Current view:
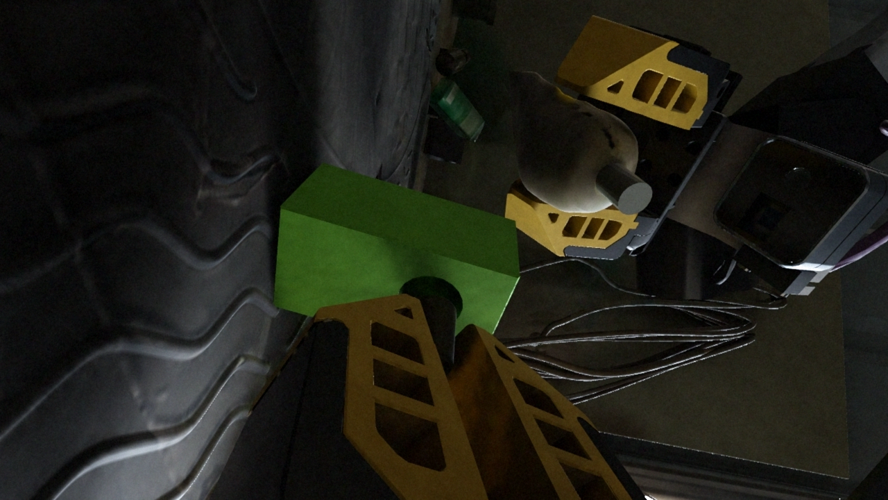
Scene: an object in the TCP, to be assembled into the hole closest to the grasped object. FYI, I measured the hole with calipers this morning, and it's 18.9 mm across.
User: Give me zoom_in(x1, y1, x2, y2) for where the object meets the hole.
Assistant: zoom_in(390, 240, 510, 360)
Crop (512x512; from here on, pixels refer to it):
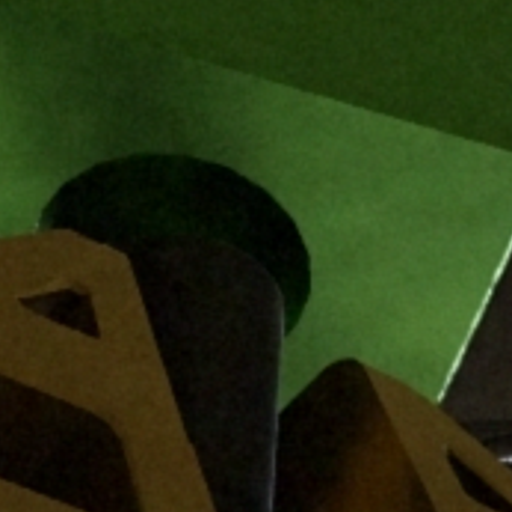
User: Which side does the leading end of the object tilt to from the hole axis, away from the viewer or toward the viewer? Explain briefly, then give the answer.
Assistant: Leading end at [177, 303]
10 mm back along its center line: [169, 428]
If it were straight, that would be at [156, 410]
The difference has a component of 16.6 px away from the viewer
At about 12.15 px/mm, that's 16.6 / 12.15 = 1.4 mm
Its back end leans asin(1.4 / 10) = 8° that way, so its leading end points toward the viewer
So: Toward
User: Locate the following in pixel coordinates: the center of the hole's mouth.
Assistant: [170, 269]
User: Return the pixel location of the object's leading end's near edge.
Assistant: [194, 230]
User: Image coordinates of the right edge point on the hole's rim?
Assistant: [309, 298]
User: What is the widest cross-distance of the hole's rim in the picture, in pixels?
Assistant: 284
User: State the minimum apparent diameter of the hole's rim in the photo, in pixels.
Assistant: 221
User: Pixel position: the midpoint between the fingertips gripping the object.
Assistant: [191, 339]
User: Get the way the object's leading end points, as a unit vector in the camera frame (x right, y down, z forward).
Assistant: [0.03, -0.65, 0.76]
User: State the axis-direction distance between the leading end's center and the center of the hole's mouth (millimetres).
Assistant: 4.0
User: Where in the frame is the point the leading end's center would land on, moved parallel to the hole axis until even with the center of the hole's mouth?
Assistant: [185, 264]
